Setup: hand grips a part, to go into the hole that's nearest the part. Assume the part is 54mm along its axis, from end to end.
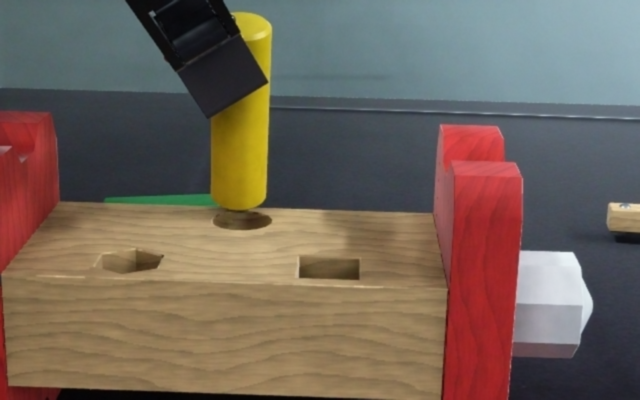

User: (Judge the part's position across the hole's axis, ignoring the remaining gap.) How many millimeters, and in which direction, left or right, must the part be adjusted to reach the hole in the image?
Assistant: 1 mm, right
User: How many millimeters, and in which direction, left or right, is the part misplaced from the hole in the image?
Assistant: 1 mm, left
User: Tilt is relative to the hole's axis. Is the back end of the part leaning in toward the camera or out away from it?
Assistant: toward
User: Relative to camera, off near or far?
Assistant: Far
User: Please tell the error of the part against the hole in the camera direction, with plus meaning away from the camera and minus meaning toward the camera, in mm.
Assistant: +9 mm
